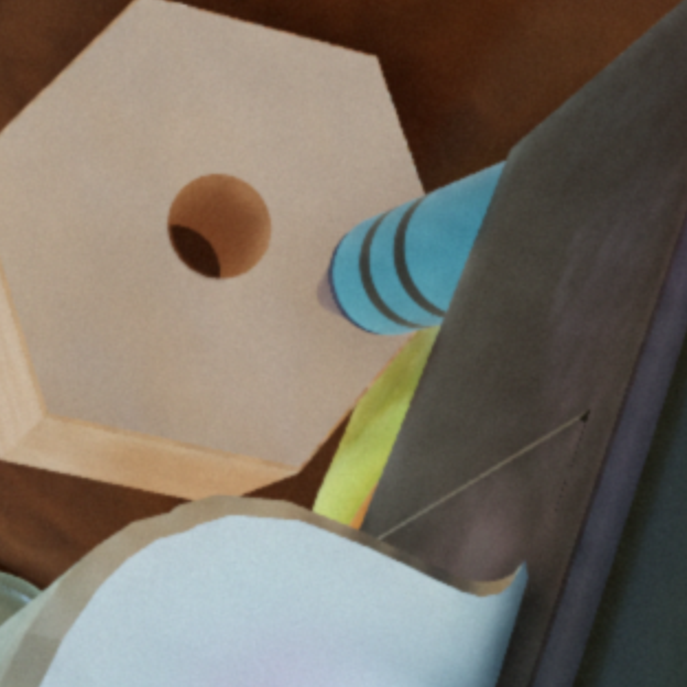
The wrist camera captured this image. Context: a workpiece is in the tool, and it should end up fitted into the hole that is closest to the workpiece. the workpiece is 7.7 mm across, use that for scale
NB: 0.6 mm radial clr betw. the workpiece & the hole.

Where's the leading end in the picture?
(333, 293)
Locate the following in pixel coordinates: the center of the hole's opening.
(219, 225)
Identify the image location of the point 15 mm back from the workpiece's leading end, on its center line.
(402, 270)
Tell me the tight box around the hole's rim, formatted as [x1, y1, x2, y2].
[167, 173, 271, 278]
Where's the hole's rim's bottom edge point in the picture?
(218, 278)
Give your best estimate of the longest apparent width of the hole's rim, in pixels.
106
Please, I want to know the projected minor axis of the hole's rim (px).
102
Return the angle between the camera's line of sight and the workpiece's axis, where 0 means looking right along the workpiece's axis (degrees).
18
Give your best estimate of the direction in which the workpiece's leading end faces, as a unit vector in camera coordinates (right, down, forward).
[-0.32, 0.20, 0.93]
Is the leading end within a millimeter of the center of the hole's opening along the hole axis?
No
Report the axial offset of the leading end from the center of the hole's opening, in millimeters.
28
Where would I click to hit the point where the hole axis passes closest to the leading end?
(301, 144)
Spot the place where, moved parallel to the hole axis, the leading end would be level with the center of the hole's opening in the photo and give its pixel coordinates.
(246, 352)
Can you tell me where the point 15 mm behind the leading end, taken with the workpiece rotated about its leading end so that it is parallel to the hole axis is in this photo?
(395, 251)
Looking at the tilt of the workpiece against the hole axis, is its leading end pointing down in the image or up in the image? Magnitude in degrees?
5 deg up
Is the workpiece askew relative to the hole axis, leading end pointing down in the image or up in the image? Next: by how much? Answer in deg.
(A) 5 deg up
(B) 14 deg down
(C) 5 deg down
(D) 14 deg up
A
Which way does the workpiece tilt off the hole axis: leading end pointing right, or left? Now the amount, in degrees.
2 deg left
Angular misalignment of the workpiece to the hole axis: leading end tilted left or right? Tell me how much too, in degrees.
2 deg left
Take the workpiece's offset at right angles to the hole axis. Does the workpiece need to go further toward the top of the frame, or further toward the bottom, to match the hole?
Further toward the top
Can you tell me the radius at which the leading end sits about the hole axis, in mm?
11
